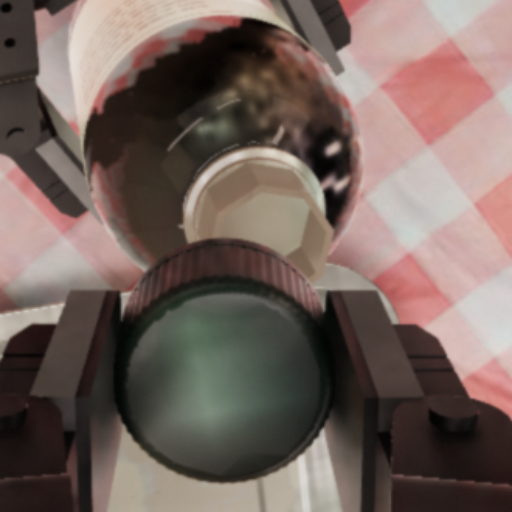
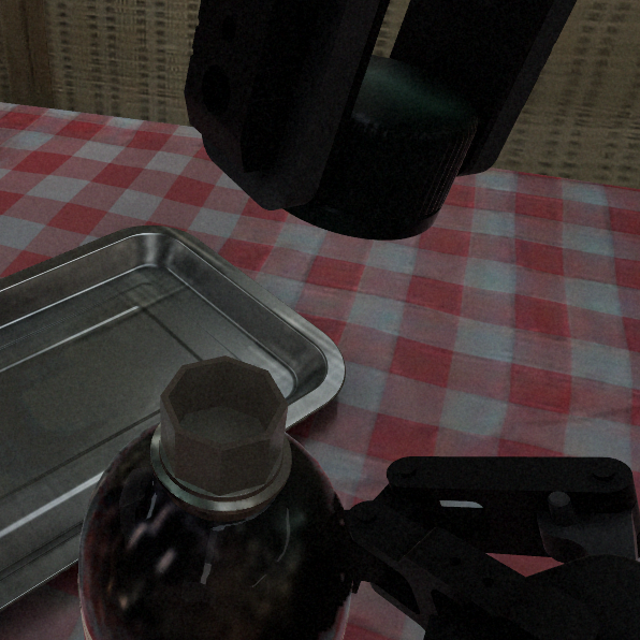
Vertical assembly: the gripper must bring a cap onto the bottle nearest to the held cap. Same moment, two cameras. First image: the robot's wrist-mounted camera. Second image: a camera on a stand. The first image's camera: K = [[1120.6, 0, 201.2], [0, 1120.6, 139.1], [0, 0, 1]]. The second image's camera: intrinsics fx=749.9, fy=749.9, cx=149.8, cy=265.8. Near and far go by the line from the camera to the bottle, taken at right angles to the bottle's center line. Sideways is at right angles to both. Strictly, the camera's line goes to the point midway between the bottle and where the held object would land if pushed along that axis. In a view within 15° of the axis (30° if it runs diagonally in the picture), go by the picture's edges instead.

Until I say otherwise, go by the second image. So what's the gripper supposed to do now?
Tilt the cap's back end 9.8 deg to the left and 2.4 deg toward the viewer, pivoting on its leading end. Move the cap 16.5 mm to the left and 6.2 mm toward the viewer. Then push it straight on.

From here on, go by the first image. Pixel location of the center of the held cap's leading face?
(223, 334)

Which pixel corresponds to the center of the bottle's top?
(271, 245)

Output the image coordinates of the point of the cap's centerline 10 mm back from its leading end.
(224, 363)

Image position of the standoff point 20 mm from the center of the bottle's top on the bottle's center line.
(295, 290)

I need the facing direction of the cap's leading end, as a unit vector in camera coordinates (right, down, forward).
[0.01, -0.22, 0.98]

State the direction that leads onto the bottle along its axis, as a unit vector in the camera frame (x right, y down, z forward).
[-0.15, -0.29, 0.94]

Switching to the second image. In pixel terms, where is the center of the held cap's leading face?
(342, 187)

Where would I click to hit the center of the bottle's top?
(223, 399)

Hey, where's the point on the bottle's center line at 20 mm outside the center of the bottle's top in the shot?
(227, 321)

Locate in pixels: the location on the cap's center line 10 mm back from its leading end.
(363, 130)

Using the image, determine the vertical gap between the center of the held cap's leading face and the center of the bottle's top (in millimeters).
45.5

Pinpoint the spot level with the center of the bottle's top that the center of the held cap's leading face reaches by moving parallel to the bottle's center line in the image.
(311, 387)

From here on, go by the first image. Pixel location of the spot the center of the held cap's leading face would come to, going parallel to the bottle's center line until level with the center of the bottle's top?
(182, 220)
